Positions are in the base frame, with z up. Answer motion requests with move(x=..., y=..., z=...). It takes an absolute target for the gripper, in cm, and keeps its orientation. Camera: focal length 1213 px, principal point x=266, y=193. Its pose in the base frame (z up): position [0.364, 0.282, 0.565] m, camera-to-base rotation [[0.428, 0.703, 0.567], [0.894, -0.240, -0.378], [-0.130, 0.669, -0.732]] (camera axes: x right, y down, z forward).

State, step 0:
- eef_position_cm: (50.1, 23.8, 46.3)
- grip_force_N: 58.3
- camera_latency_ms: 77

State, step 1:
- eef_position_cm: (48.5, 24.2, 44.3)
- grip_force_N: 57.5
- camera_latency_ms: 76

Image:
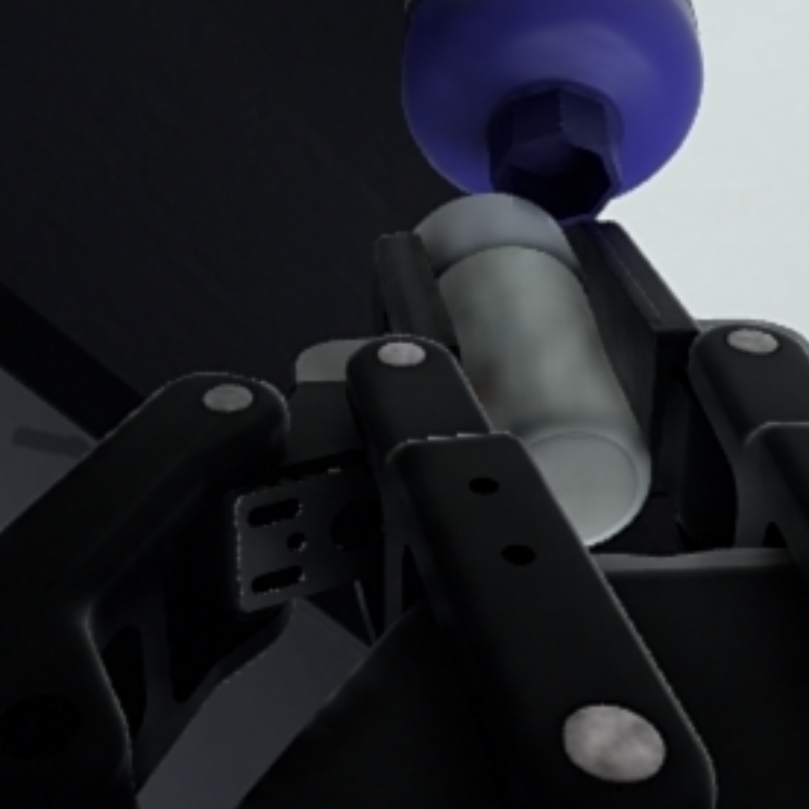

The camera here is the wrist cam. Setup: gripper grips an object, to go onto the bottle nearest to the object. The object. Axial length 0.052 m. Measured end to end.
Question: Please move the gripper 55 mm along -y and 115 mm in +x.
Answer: move(x=60.0, y=18.7, z=44.3)
